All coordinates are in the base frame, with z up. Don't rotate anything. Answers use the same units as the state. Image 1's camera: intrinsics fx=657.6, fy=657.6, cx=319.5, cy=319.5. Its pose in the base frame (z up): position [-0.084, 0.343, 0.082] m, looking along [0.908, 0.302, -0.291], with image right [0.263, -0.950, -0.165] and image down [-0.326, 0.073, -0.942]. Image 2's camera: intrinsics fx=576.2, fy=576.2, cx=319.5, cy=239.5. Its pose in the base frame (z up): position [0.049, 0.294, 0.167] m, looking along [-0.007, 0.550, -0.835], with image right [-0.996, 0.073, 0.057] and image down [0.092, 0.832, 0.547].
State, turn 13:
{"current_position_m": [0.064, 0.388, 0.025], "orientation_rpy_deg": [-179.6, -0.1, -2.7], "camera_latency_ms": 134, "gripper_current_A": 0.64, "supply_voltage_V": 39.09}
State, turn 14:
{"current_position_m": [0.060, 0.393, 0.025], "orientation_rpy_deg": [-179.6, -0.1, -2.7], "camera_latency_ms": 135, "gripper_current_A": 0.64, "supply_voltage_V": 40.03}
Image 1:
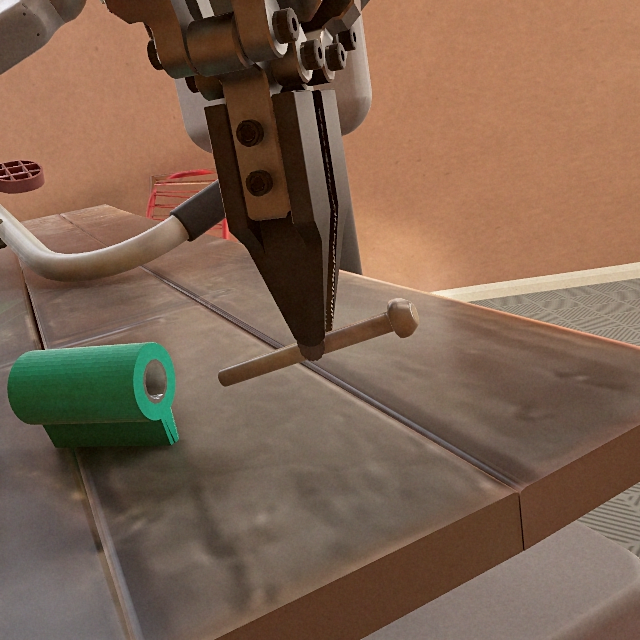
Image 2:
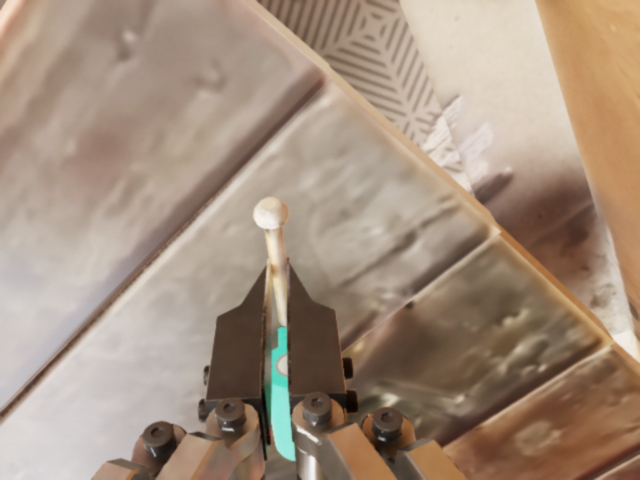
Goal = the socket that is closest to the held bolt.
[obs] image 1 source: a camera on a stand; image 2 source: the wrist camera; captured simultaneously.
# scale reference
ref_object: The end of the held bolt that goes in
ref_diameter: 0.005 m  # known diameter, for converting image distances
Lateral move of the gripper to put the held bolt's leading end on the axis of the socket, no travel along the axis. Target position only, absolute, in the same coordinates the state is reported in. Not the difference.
[0.060, 0.393, 0.025]
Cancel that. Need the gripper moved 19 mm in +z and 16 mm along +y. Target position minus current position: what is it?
[0.000, 0.016, 0.019]
